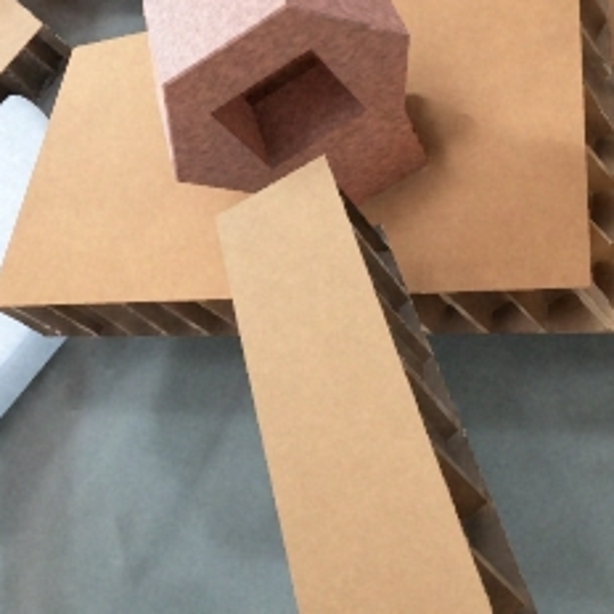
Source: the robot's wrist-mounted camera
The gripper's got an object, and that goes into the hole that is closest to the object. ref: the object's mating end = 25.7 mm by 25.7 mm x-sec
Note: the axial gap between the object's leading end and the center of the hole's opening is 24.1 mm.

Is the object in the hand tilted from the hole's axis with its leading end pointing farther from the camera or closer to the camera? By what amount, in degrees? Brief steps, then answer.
Leading end at [300, 220]
50 mm back along its center line: [371, 450]
If it were straight, that would be at [382, 465]
The difference has a component of 15.1 px closer to the camera
At about 2.7 px/mm, that's 15.1 / 2.7 = 5.6 mm
Its rear end leans asin(5.6 / 50) = 6° that way, so its leading end points farther from the camera
So: 6 degrees farther

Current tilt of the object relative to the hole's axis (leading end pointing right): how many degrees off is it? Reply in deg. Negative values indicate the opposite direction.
+1

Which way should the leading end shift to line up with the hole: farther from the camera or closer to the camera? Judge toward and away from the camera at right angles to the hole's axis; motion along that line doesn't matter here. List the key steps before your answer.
Leading end at [300, 220], hole at [290, 111]
Gap along the axis ≈ 24.1 mm
Pushed straight in, it lands at [270, 134]
Its miss has a component of 14.6 px farther from the camera
Scale that way ≈ 2.97 px/mm
Offset = 14.6 / 2.97 = 4.9 mm
So: closer

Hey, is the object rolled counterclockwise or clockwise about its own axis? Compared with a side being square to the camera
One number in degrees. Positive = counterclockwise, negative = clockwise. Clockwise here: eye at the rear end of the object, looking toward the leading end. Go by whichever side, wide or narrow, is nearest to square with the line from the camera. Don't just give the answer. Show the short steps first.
Across its leading end, its midline runs from [247, 250] to [353, 190]
Square to the camera, that would run from [240, 239] to [359, 202]
So it's rolled about 17° counterclockwise
So: +17

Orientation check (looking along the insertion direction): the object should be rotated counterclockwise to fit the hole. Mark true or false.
True

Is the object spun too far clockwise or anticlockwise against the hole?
clockwise
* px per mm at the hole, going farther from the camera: 3.0
